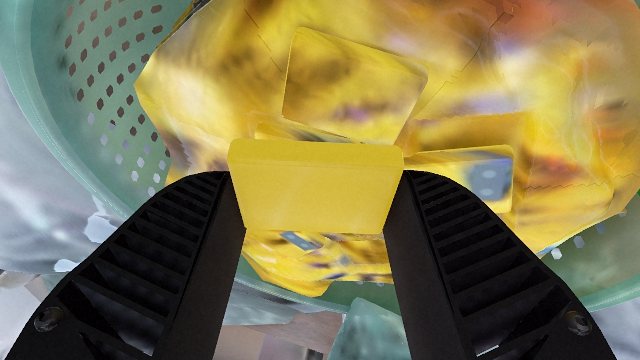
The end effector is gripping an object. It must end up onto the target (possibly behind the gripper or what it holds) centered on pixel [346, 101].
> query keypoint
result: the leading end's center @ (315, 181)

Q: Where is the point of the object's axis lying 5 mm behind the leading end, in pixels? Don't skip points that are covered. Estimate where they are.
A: (314, 196)

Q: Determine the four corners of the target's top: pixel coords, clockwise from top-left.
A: (290, 36), (430, 79), (390, 152), (279, 118)

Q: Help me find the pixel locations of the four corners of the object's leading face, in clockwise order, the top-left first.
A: (229, 135), (403, 143), (380, 216), (247, 210)

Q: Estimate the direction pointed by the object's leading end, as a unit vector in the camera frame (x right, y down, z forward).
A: [0.03, -0.80, 0.61]

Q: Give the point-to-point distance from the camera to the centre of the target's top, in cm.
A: 11.3 cm

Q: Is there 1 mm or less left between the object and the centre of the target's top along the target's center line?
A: no

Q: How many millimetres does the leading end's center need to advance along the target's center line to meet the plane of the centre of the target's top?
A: 30.4 mm

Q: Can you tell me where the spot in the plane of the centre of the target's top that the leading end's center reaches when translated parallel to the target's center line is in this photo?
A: (336, 106)

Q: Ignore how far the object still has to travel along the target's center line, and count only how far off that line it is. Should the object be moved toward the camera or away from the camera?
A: toward the camera

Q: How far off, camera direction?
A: 3.1 mm too far from the camera.

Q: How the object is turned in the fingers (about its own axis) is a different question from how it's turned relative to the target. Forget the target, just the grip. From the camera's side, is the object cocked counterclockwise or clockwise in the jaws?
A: clockwise

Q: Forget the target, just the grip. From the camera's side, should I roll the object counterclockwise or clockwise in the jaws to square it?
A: counterclockwise

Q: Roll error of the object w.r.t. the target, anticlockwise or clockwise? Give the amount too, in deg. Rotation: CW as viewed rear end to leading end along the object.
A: 9 degrees anticlockwise

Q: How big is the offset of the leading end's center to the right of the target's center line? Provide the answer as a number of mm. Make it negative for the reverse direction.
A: -2.5

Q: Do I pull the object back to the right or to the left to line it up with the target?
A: right
